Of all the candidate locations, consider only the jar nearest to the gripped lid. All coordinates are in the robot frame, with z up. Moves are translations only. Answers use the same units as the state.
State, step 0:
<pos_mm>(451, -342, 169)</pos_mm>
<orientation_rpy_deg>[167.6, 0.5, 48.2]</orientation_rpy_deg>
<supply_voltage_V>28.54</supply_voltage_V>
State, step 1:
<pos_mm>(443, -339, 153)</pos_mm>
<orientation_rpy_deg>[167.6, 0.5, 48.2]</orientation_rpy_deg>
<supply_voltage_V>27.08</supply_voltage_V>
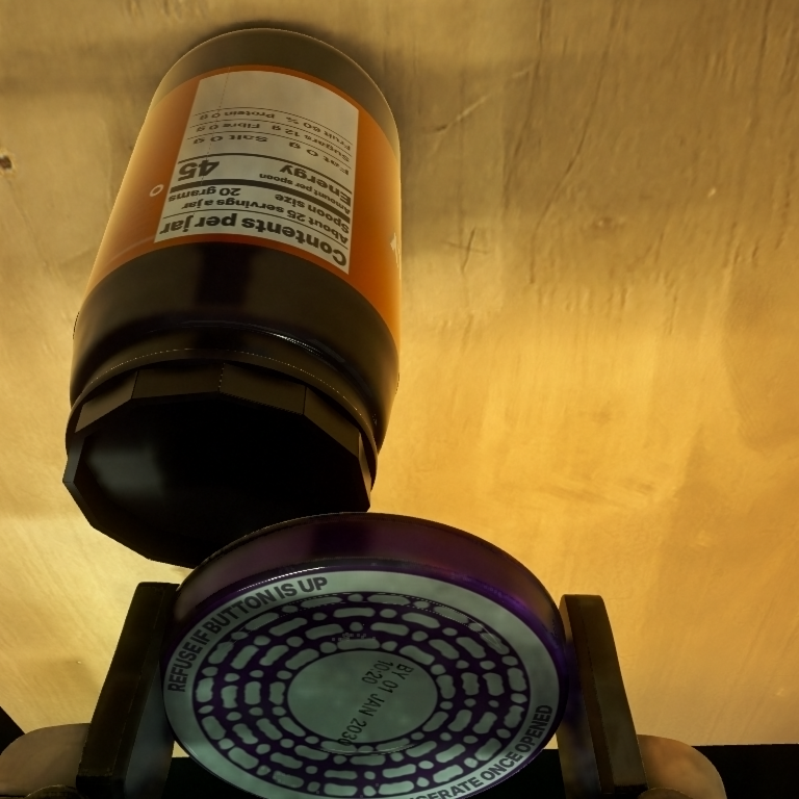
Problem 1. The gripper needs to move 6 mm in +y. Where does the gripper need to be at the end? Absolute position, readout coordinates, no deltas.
(443, -333, 153)
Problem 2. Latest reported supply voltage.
27.08 V
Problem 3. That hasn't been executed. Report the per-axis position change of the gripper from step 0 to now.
(-8, 3, -16)
